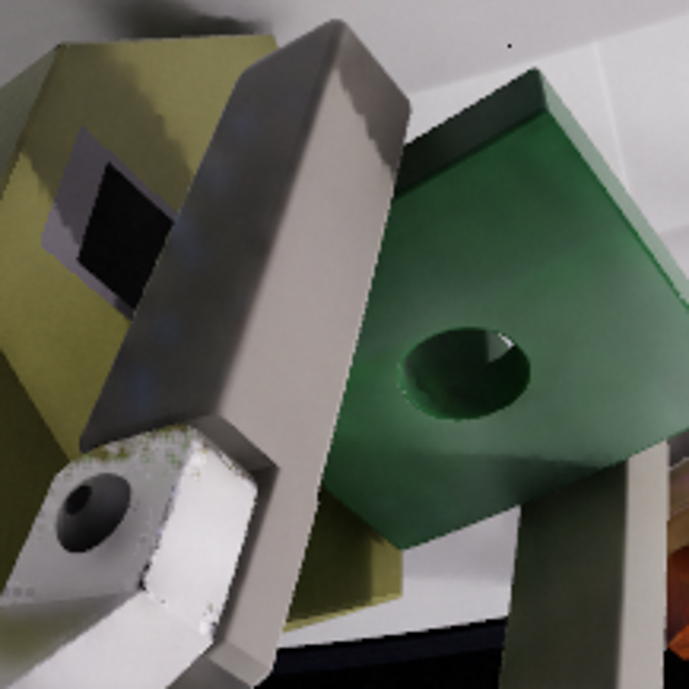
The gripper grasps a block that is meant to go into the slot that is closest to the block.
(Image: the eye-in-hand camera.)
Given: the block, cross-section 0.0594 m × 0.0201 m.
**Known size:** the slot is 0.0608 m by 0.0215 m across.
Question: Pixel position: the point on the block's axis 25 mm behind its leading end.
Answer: [431, 340]
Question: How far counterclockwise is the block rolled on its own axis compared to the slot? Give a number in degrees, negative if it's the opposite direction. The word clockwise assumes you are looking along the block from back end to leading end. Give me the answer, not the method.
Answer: -4.9
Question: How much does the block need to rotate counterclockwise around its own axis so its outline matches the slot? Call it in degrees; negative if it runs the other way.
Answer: 4.9
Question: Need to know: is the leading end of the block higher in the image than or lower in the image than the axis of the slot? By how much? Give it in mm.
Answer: 14.0 mm lower
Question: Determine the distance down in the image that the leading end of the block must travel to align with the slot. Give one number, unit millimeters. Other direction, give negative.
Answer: -14.0
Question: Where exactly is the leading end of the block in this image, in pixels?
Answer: [291, 406]
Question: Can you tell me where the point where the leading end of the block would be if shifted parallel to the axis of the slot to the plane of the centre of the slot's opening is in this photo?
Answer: [281, 410]
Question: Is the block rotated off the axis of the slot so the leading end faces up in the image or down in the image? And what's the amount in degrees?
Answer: 0.3° down
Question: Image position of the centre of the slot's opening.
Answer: [234, 331]
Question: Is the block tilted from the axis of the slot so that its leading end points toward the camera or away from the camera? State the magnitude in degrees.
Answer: 1.4° toward
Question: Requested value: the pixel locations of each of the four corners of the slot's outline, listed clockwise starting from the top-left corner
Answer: [107, 160], [355, 381], [353, 482], [76, 261]
